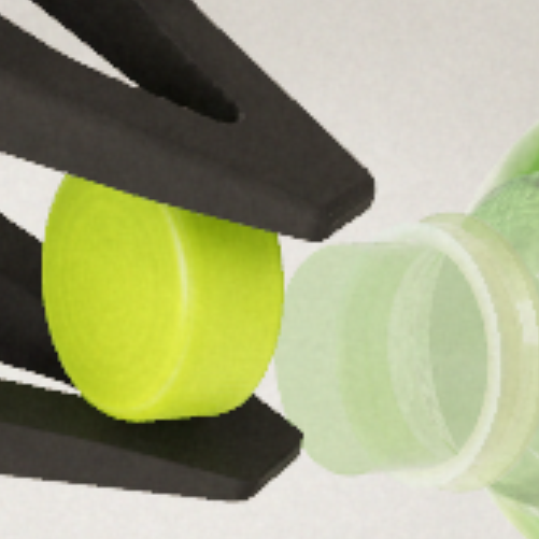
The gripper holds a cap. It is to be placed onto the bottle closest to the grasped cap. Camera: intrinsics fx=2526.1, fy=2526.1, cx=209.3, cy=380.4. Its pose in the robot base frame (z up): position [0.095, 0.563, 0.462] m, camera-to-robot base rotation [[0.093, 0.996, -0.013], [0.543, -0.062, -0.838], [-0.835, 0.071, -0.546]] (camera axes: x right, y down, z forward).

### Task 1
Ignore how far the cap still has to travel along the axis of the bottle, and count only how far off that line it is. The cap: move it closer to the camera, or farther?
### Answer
Closer
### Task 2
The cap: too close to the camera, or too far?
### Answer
Too far
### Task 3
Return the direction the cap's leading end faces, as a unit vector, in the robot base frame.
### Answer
[-0.02, -0.03, -1.00]
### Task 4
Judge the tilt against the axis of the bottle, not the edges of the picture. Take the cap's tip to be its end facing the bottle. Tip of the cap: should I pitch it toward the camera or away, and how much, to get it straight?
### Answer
Toward, 2°
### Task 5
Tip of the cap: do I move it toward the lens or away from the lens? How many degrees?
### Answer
Toward the lens, 2°
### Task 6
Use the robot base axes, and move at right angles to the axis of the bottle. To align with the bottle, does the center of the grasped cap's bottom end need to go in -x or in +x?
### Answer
+x
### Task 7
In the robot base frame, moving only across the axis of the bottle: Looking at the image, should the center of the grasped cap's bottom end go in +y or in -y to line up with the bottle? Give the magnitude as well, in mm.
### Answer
+y, 3.8 mm
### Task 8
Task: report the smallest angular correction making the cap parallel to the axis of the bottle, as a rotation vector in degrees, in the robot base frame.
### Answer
[2, -1, 0]
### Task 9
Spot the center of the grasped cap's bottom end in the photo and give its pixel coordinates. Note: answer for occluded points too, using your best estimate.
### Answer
[200, 275]
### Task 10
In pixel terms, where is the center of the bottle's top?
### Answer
[340, 359]
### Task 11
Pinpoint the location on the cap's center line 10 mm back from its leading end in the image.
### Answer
[123, 281]
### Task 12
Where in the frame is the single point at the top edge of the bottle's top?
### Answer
[332, 242]
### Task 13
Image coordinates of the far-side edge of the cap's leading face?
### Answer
[124, 283]
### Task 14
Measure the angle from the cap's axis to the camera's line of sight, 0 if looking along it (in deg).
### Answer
55 deg
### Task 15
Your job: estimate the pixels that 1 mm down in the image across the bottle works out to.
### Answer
9.1
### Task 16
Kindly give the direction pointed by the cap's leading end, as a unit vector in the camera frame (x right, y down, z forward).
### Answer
[0.82, -0.09, 0.57]
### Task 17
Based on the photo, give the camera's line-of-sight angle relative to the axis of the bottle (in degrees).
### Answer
54 deg
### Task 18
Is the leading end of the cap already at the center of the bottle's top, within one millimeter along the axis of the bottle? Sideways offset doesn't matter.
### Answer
no
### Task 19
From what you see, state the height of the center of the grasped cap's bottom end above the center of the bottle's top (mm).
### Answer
14.7 mm
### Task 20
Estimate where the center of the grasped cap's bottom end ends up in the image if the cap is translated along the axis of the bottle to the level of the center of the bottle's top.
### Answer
[311, 269]
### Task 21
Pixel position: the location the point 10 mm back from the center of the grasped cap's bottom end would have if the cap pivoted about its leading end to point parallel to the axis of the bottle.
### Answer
[121, 280]
